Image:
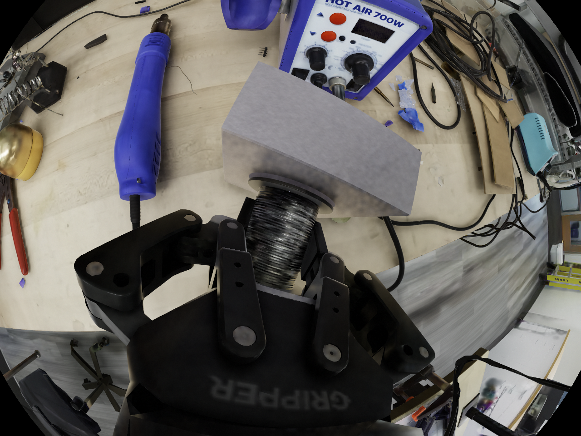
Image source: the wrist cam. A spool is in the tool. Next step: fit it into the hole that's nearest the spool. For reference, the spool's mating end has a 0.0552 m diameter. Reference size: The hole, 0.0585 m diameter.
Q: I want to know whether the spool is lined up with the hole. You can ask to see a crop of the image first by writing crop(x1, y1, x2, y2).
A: crop(190, 110, 410, 330)
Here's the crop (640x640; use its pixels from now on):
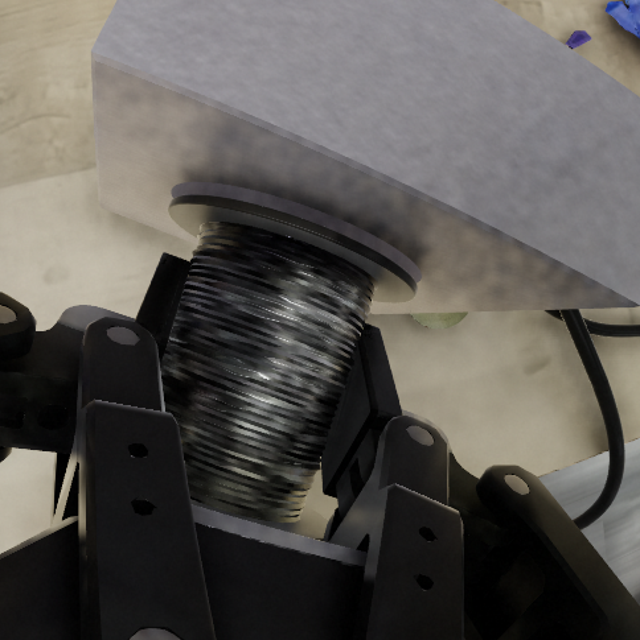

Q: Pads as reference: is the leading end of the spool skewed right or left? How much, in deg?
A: 1 degree right

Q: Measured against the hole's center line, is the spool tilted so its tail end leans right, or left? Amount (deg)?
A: 0 degrees

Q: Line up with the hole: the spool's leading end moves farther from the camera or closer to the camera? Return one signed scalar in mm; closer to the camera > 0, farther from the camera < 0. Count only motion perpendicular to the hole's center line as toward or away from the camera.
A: -6

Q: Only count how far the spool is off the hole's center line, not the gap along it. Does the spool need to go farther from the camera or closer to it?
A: Farther from the camera, by 6 mm.
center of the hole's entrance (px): (295, 238)
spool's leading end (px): (292, 248)
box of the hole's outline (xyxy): [171, 182, 421, 285]
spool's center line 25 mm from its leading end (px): (253, 360)
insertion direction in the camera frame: [0.33, -0.94, 0.10]
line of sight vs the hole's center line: 78 degrees
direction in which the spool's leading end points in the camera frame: [0.33, -0.94, 0.11]
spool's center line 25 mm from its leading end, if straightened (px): (253, 360)
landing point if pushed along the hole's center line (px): (298, 233)
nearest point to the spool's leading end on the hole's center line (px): (289, 253)
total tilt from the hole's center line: 0 degrees
